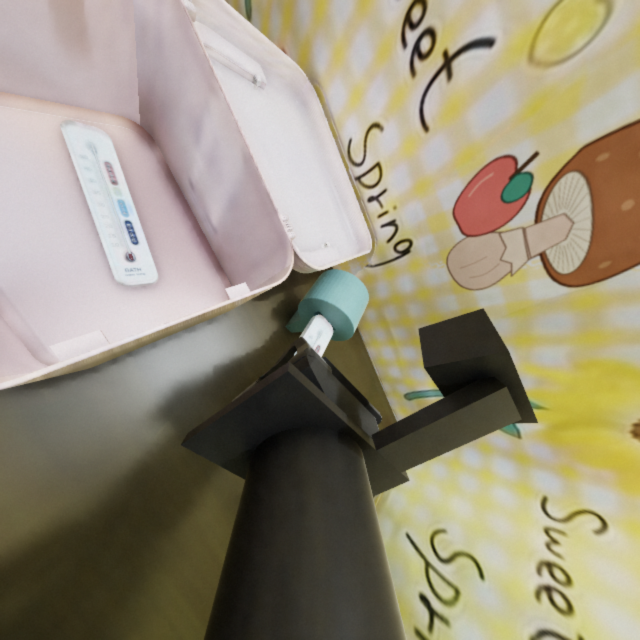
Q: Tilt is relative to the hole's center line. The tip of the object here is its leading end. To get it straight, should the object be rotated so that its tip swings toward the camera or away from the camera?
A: Toward the camera
